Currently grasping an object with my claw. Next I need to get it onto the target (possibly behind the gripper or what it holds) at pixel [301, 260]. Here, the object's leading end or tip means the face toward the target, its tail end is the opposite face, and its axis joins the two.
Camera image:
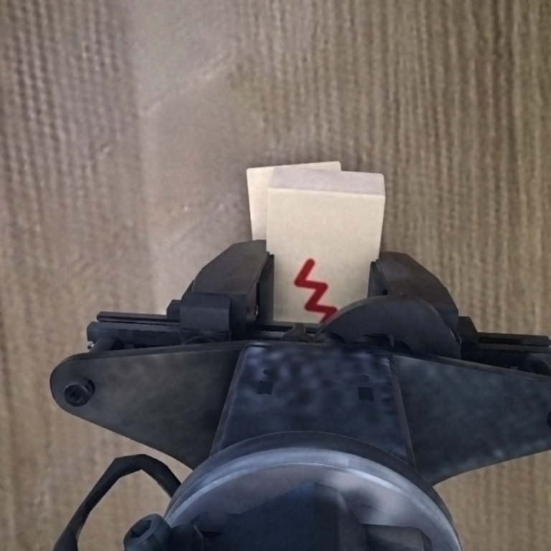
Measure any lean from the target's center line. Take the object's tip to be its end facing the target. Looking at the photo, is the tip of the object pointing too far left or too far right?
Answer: It's pointing too far right.

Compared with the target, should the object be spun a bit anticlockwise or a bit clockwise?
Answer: anticlockwise

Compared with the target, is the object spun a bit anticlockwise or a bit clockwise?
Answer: clockwise

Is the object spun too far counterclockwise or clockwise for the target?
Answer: Clockwise

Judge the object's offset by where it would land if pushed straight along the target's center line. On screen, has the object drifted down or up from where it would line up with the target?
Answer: Down

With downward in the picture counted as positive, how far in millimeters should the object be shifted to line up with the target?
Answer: -0.8 mm

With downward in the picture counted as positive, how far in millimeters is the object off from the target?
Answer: +0.8 mm

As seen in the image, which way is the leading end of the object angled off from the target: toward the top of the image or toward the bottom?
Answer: top

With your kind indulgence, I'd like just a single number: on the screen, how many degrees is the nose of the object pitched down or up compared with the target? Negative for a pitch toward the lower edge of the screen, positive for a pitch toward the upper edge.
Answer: +27.2°

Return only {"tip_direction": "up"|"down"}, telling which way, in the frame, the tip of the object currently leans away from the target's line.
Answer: {"tip_direction": "up"}

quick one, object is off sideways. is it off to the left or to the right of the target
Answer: to the right

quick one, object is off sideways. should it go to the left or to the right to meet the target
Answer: to the left
